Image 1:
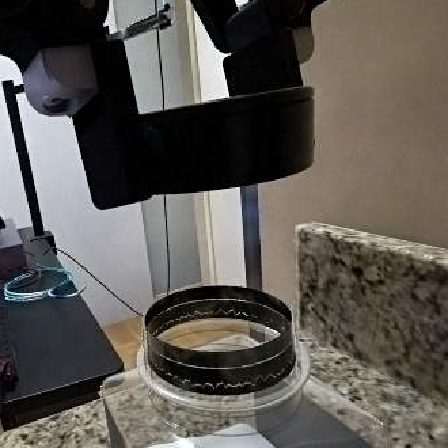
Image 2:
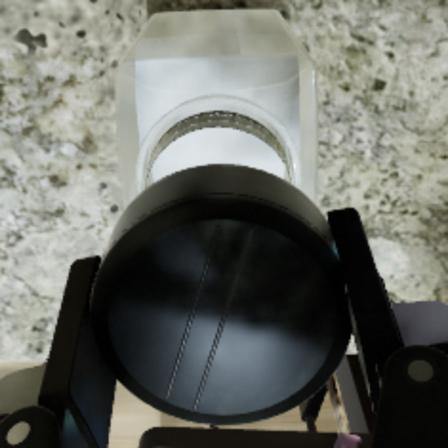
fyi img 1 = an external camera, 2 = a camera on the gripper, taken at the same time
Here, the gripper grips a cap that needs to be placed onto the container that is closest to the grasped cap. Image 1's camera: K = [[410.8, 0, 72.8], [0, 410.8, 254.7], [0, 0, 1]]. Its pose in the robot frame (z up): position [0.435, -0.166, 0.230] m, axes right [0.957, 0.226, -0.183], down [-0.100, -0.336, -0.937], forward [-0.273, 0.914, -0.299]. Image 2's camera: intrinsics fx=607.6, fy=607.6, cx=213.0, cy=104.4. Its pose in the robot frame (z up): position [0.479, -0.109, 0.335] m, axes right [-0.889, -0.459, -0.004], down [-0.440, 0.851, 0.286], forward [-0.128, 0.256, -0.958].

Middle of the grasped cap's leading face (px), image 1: [205, 174]
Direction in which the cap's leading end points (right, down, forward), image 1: [0.17, 0.94, 0.29]
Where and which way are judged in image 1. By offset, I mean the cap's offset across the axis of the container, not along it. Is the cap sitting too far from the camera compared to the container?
No
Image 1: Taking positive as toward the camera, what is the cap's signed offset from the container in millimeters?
+3 mm
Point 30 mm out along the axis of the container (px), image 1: [206, 227]
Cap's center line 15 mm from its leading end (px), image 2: [221, 309]
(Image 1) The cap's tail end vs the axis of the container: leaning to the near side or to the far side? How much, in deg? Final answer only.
Far side, 0.7°
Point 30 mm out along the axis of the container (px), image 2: [219, 246]
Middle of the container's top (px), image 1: [213, 313]
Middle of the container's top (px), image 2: [218, 197]
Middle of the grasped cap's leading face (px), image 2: [222, 270]
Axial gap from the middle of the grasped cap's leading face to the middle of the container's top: 47 mm
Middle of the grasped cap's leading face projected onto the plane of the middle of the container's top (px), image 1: [217, 318]
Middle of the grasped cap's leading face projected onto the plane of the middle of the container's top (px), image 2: [220, 186]
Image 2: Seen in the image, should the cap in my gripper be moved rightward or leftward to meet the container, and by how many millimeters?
Leftward, 1 mm
